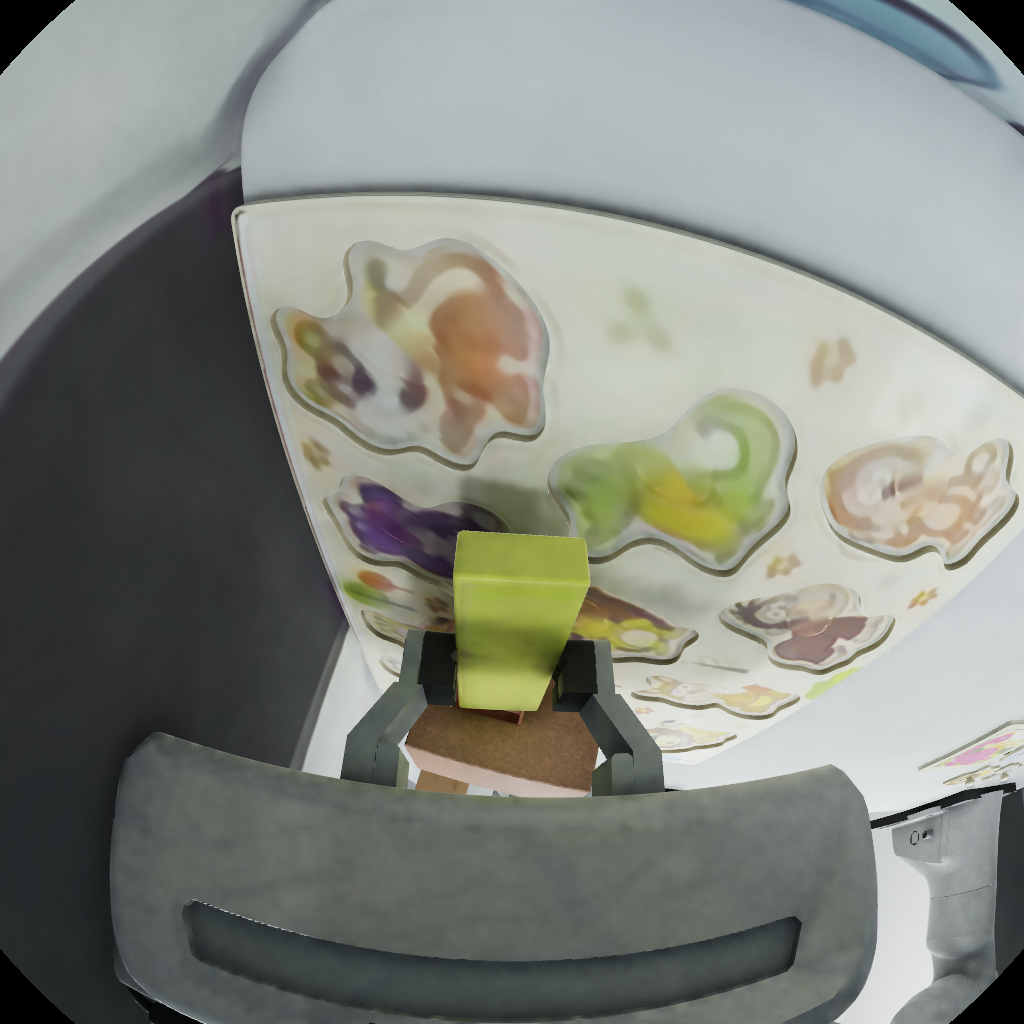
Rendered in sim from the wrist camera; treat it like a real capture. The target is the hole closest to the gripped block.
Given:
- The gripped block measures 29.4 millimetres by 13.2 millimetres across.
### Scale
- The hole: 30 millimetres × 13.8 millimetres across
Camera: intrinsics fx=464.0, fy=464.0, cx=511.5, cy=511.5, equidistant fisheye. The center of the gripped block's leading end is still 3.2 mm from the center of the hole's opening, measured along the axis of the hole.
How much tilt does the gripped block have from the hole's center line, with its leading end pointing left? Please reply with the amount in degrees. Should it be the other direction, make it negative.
0
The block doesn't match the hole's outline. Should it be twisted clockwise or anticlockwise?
clockwise
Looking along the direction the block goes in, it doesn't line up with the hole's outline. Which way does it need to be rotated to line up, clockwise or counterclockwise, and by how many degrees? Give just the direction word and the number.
clockwise 13
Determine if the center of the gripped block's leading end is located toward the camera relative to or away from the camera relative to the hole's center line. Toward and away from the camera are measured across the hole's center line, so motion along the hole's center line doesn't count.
away
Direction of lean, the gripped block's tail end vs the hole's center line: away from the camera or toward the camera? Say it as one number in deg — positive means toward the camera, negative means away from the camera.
-1
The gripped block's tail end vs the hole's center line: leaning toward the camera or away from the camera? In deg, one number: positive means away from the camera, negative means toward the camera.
1
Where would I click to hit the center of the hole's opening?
(486, 698)
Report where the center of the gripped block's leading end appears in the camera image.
(498, 694)
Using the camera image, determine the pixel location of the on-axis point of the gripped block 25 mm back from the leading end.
(503, 669)
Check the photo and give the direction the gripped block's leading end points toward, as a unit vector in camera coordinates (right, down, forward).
[-0.08, 0.67, 0.74]
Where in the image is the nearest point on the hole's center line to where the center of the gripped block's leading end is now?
(486, 696)
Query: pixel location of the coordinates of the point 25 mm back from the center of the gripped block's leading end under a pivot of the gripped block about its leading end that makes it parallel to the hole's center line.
(503, 670)
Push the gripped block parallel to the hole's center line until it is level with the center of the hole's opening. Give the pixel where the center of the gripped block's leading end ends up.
(498, 697)
